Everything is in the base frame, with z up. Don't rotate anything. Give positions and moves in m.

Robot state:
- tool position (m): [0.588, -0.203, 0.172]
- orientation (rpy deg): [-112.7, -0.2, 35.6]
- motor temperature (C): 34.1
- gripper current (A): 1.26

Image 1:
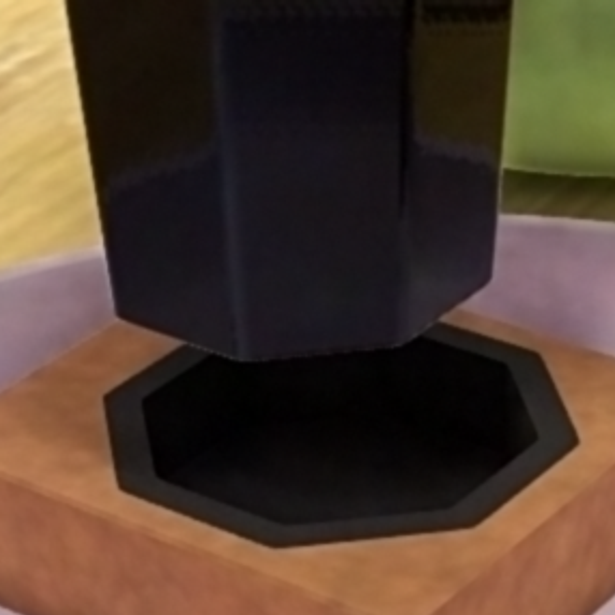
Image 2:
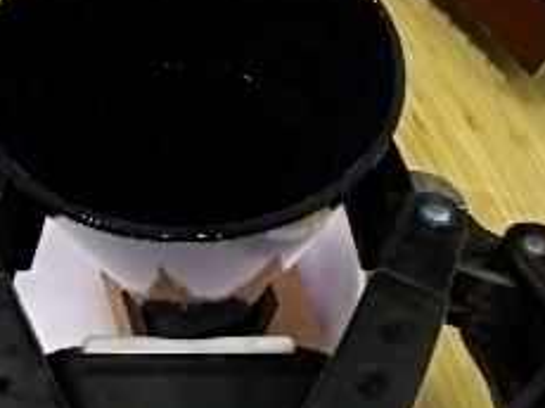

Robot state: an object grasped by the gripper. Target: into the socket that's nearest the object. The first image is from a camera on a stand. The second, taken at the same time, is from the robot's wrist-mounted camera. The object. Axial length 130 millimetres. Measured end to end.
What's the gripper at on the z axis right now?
0.172
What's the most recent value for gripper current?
1.26 A
